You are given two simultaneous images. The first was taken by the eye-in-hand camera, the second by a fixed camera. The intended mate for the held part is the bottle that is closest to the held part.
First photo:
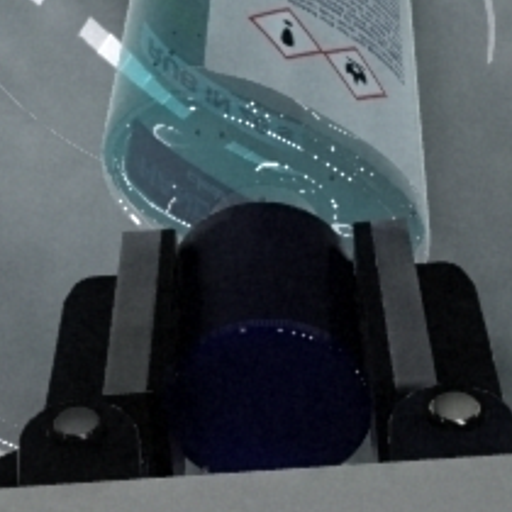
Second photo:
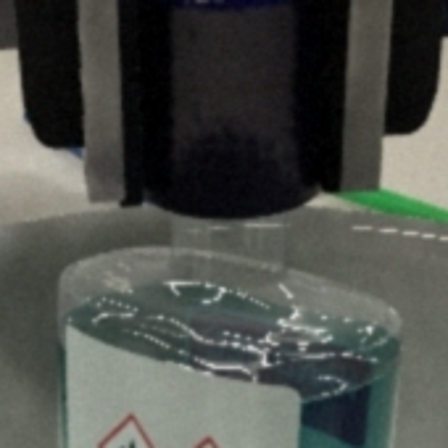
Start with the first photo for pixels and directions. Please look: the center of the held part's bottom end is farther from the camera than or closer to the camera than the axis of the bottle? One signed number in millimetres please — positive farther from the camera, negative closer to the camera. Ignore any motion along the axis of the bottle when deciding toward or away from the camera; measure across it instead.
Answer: -1.8

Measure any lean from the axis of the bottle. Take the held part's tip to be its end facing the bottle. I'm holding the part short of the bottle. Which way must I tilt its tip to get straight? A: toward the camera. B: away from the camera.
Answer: A

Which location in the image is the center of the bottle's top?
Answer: (265, 229)

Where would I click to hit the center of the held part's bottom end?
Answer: (261, 277)

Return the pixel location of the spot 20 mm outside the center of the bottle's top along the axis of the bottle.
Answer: (261, 331)

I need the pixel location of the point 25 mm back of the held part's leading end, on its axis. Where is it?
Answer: (267, 403)

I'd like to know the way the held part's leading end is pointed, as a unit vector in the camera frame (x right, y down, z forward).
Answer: [0.04, -0.47, 0.88]

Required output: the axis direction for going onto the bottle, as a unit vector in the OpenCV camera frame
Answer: [0.10, -0.55, 0.83]

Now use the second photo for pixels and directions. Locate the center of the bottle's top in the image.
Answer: (226, 267)

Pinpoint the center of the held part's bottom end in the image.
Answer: (231, 183)

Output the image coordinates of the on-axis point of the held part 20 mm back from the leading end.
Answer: (229, 25)

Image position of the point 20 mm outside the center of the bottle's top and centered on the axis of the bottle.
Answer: (231, 115)

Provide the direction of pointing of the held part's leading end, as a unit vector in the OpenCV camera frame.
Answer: [0.05, 0.82, 0.57]

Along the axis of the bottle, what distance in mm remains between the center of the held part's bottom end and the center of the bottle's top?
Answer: 11.9 mm

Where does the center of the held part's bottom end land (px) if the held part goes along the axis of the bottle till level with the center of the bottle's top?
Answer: (228, 271)

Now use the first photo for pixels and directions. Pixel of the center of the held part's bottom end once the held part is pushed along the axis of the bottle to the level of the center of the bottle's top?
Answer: (264, 219)
